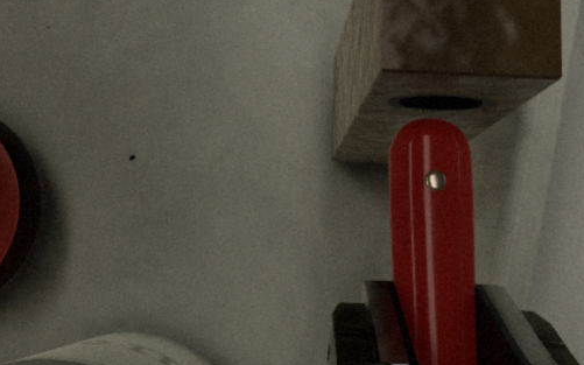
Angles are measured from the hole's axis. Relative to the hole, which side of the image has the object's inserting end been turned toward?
Left
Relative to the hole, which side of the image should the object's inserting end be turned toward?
Right
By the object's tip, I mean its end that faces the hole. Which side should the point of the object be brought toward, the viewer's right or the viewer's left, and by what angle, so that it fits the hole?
The viewer's right, 2°
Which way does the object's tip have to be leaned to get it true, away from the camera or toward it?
Toward
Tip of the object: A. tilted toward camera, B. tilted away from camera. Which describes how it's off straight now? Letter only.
B
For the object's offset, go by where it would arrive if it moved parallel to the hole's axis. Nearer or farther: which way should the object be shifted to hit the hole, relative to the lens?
Farther
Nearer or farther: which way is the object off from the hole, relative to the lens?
Nearer
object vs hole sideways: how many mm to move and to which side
2.5 mm, right
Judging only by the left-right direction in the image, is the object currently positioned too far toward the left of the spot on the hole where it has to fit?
Yes
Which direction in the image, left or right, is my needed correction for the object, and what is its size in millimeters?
Right, 2.5 mm
